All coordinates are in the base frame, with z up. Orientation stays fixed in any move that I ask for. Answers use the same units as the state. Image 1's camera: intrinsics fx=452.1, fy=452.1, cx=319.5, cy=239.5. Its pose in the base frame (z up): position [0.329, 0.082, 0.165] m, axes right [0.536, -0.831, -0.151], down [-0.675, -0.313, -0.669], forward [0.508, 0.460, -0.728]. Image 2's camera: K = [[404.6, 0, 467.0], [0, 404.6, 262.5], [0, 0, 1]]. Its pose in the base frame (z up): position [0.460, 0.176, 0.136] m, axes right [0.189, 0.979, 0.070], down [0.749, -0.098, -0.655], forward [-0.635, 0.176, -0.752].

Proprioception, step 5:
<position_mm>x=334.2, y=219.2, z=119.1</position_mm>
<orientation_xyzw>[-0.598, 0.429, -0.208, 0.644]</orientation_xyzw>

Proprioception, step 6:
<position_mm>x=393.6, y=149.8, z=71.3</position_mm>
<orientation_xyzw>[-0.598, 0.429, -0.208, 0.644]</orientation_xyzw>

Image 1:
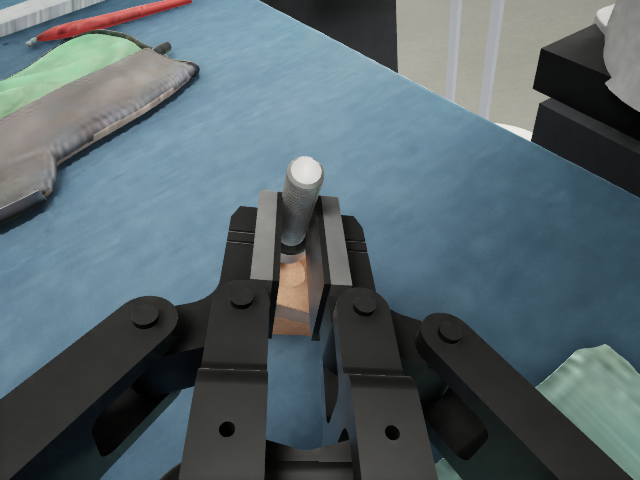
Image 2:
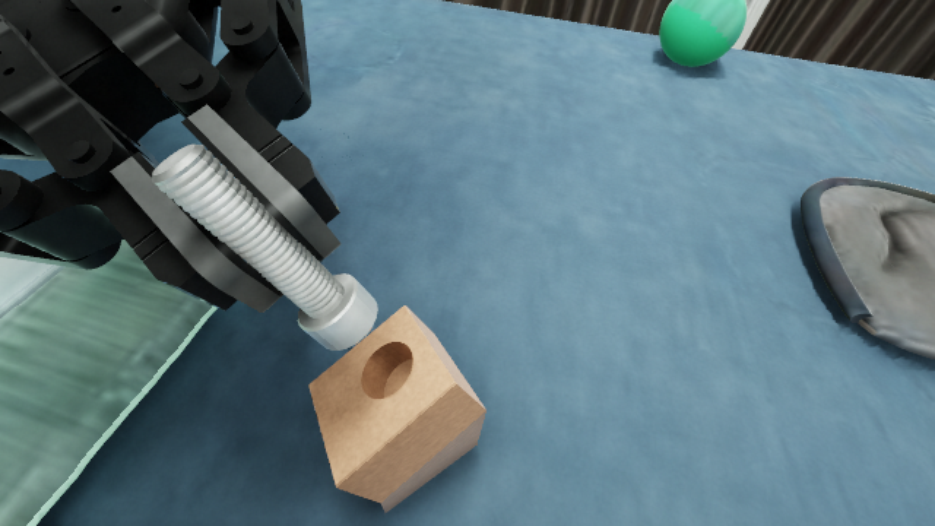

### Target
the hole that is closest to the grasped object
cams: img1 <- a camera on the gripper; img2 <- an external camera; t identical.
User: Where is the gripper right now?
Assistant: x=393.6, y=149.8, z=71.3
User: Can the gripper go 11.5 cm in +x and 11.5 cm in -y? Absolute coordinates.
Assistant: x=508.6, y=34.8, z=71.3
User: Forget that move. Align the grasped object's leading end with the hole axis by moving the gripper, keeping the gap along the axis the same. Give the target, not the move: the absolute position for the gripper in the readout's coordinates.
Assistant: x=394.8, y=146.5, z=69.6
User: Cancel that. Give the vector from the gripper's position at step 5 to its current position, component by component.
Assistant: x=59.4, y=-69.4, z=-47.8
